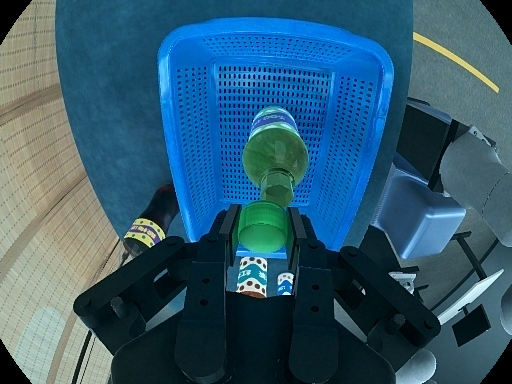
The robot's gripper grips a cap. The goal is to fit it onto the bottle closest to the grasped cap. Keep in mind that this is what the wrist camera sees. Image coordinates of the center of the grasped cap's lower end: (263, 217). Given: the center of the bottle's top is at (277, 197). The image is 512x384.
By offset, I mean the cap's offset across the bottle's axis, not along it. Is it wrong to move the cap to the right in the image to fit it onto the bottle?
No
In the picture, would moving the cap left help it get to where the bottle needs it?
No
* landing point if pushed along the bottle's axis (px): (264, 196)
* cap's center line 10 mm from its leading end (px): (262, 229)
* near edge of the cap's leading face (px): (263, 199)
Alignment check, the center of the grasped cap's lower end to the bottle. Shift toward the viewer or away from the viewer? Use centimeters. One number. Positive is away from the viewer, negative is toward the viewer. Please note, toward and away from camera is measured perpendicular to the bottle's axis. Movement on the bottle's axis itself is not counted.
0.09
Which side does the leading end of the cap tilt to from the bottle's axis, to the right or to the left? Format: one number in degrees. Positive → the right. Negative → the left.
1
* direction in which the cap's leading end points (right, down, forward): [0.07, -0.62, 0.78]
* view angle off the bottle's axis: 36°
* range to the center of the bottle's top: 15.1 cm
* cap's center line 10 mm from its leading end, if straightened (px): (263, 228)
